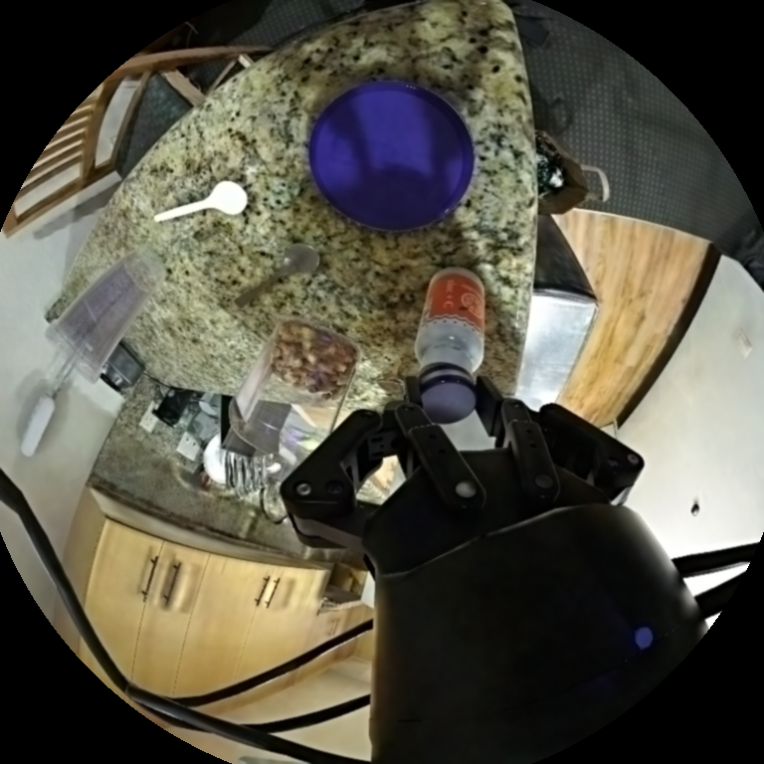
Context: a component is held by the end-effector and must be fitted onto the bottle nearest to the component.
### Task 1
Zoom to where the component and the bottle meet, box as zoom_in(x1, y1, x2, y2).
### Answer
zoom_in(380, 310, 500, 430)
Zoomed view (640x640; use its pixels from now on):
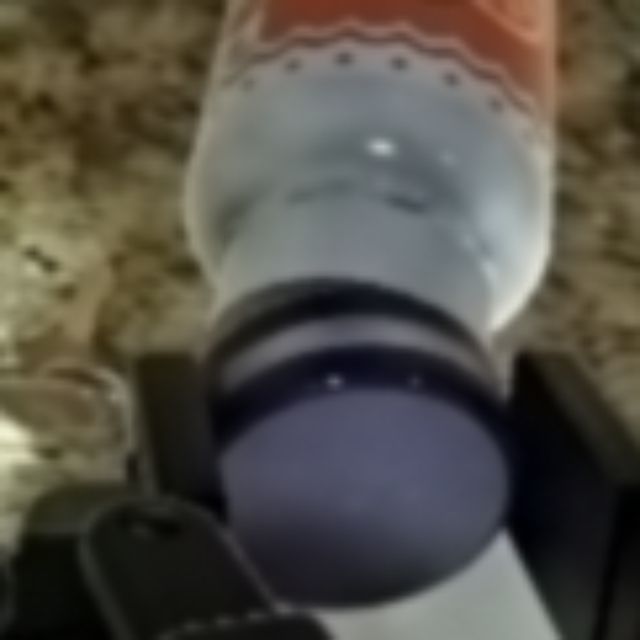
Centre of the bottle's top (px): [344, 371]
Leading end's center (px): [339, 417]
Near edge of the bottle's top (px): [358, 279]
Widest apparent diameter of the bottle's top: 286 px
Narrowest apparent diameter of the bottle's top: 173 px
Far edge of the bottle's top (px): [332, 451]
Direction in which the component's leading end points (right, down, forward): [0.04, -0.67, 0.74]
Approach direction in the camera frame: [0.25, -0.80, 0.54]
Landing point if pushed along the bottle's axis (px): [348, 361]
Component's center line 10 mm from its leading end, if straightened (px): [328, 487]
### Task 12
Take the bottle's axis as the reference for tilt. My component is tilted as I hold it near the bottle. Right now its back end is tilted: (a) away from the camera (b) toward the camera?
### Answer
b
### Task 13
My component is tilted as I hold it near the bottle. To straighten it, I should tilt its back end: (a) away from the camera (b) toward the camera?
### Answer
a
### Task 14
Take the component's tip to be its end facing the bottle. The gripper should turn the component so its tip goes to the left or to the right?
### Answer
So the tip goes to the right.
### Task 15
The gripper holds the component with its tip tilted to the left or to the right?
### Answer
The tip is tilted to the left.
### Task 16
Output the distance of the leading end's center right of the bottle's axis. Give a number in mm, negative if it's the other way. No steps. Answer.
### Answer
0.3
